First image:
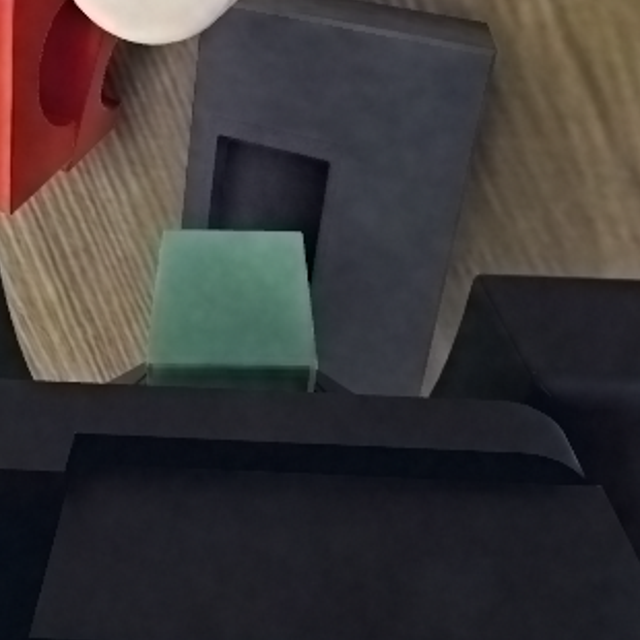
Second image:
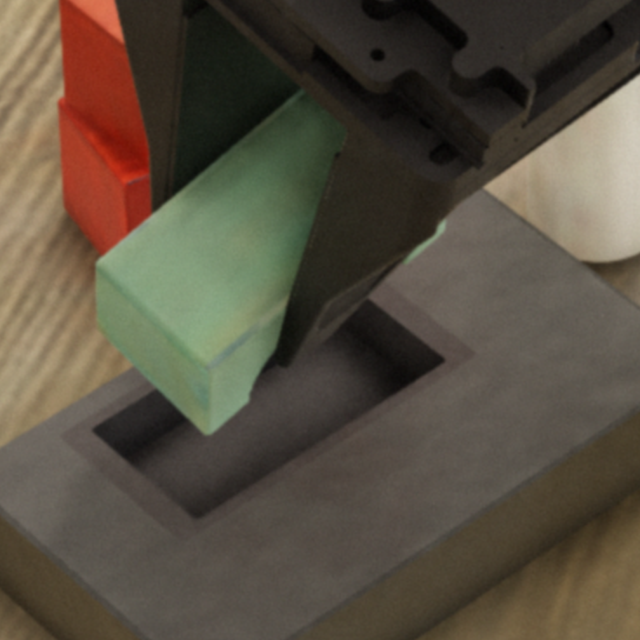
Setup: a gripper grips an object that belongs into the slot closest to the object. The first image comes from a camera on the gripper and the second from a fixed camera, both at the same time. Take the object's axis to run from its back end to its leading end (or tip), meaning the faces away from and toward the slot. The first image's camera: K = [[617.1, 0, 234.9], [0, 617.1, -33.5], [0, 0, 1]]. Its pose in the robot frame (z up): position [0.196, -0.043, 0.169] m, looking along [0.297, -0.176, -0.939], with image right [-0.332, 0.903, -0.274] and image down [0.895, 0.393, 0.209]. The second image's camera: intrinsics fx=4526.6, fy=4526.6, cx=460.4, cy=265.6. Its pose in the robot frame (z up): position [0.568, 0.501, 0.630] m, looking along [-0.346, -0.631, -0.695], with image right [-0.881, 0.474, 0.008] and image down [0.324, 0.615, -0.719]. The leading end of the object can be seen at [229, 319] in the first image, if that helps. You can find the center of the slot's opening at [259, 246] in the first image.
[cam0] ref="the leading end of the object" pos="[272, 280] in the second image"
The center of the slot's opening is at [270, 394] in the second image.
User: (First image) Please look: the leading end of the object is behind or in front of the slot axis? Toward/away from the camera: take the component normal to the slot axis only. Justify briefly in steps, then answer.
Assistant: The first image: leading end at [229, 319], slot at [259, 246]
The second image: leading end at [272, 280], slot at [270, 394]
Let g be the gap along the axis, d the offset away from the first image's camera, and s the offset to the right in the first image
s ≈ -0.5 mm
In the first image it looks 17.1 mm out along the axis: 0.63 g + 0.78 d = 17.1
In the second image it looks 21.0 mm out along the axis: 0.7 g - 0.34 d - 0.63 s = 21.0
Solving: g = 28.9 mm, d = -1.4 mm
Final answer: In front
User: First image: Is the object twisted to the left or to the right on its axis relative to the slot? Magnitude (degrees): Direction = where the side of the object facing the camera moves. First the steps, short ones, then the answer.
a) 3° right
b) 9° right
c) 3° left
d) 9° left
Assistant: Across its leading end, its midline runs from [166, 318] to [293, 320]
Matched to the slot, that would run from [166, 316] to [293, 322]
So it's rolled about 3° to the left
Final answer: c
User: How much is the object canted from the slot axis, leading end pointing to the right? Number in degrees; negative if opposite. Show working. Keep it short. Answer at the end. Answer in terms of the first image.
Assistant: Leading end at [229, 319]
10 mm back along its center line: [229, 363]
If it were straight, that would be at [216, 353]
The difference has a component of 15.2 px to the right
At about 4.7 px/mm, that's 15.2 / 4.7 = 3.2 mm
Its back end leans asin(3.2 / 10) = 19° that way, so its leading end points to the left
Final answer: -19
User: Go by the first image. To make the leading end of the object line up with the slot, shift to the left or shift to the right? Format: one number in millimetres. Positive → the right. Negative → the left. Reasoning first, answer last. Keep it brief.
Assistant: Leading end at [229, 319], slot at [259, 246]
Gap along the axis ≈ 28.9 mm
Pushed straight in, it lands at [259, 241]
Its miss has a component of 1.7 px to the left
Scale that way ≈ 3.68 px/mm
Offset = 1.7 / 3.68 = 0.5 mm
Final answer: 0.5
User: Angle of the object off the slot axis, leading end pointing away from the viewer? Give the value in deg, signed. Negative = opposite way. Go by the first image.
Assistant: -9
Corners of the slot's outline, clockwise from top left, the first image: [217, 134], [330, 161], [299, 354], [197, 320]
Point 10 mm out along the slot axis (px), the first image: [250, 270]
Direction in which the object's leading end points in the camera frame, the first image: [0.00, -0.45, 0.89]
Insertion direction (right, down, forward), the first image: [0.27, -0.21, 0.94]
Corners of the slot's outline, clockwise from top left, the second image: [90, 429], [340, 275], [447, 360], [196, 520]
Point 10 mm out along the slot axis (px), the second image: [268, 357]
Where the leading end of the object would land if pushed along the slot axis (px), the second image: [275, 390]
